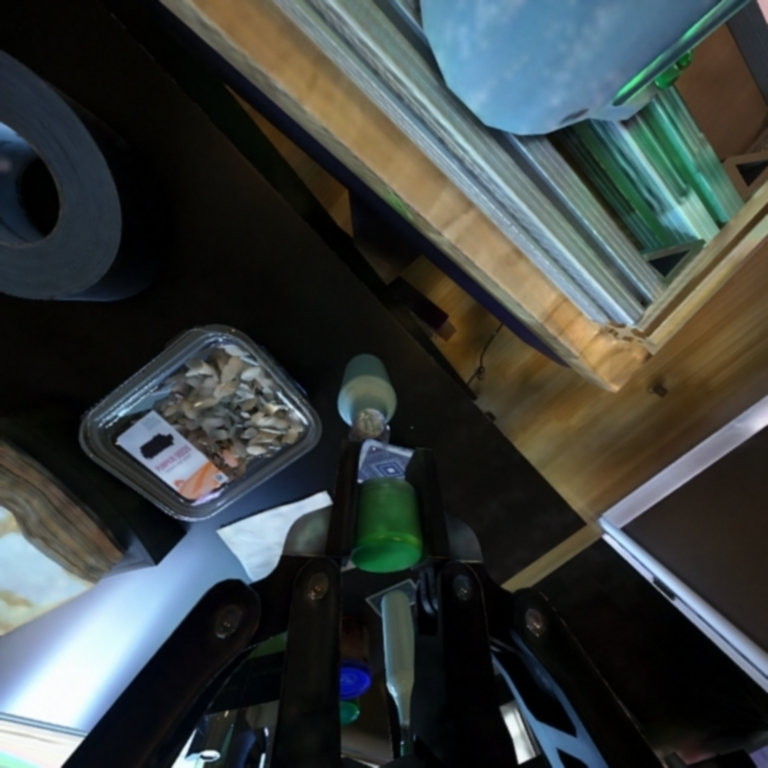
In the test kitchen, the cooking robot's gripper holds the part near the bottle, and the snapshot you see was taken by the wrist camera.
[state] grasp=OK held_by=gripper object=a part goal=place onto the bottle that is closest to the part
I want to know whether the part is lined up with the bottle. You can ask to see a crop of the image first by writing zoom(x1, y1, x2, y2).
zoom(240, 350, 460, 570)
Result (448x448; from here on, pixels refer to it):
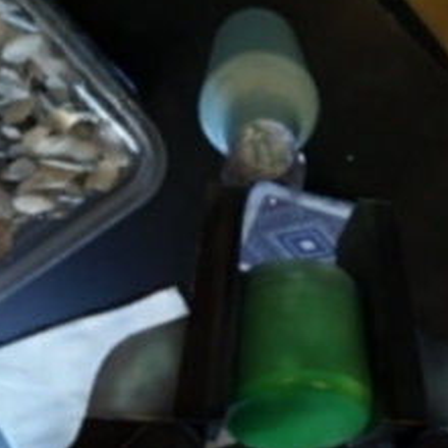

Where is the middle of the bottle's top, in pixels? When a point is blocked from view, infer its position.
(266, 207)

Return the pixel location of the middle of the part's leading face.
(291, 298)

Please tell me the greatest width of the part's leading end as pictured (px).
135

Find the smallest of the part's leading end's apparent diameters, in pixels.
79

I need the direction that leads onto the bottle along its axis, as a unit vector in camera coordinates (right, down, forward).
[-0.09, -0.31, 0.95]

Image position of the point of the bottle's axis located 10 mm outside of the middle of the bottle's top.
(267, 230)

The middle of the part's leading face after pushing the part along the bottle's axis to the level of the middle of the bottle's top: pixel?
(279, 192)

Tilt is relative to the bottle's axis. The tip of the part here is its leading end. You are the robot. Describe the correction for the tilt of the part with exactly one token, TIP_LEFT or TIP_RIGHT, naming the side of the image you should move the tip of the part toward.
TIP_LEFT

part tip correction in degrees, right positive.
-4

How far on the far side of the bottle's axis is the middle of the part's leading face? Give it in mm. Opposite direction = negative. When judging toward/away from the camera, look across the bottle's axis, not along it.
-4

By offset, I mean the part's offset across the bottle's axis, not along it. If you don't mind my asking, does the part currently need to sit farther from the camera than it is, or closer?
farther

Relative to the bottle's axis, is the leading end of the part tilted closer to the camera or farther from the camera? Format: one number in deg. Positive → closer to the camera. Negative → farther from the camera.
14

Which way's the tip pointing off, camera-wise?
Toward the camera.
